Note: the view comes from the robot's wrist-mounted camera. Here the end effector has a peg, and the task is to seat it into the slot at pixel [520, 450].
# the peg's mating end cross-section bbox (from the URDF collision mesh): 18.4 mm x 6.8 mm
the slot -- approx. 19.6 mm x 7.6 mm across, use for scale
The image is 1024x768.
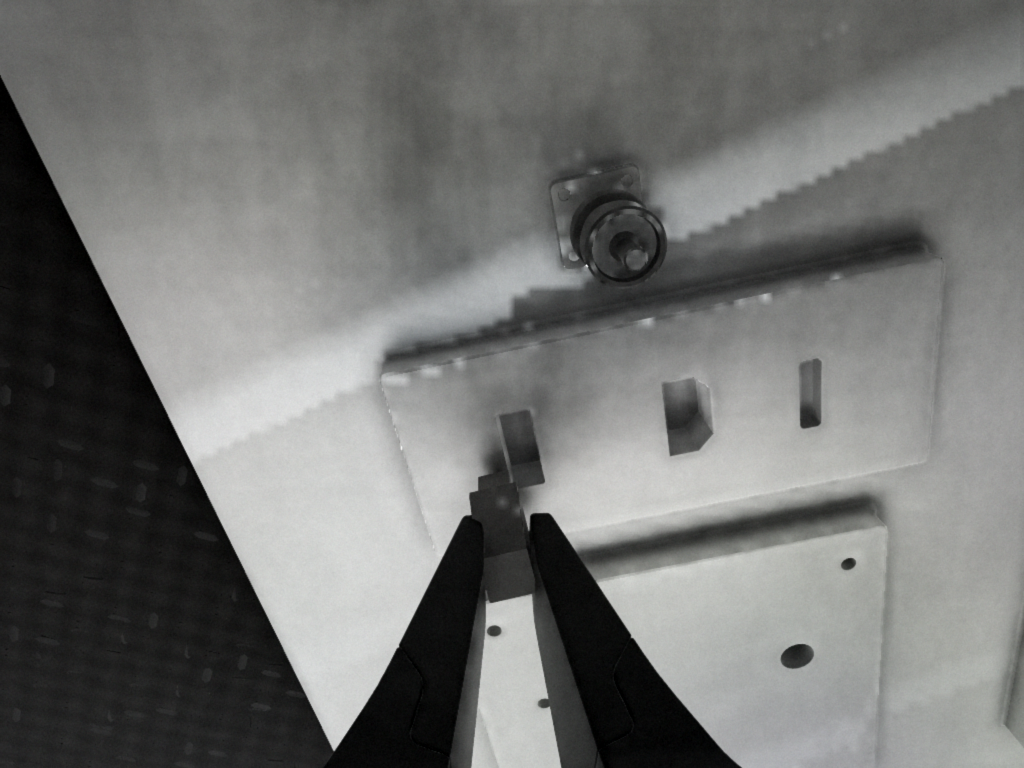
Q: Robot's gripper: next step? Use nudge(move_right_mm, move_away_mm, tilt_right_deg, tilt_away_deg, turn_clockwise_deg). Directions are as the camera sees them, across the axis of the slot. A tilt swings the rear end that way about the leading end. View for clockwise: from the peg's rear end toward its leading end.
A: nudge(5.0, -12.5, -1, 8, 1)
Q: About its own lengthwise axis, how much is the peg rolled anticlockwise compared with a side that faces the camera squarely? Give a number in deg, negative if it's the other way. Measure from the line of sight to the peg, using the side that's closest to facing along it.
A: 9
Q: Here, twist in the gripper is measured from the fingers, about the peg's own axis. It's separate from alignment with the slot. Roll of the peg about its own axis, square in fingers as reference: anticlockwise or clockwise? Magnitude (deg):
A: anticlockwise, 13°
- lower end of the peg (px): (502, 509)
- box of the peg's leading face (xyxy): [478, 469, 526, 548]
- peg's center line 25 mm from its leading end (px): (508, 574)
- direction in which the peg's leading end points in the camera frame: [-0.05, -0.30, 0.95]
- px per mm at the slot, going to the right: 4.5
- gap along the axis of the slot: 4.2 mm
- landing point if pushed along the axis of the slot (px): (502, 498)
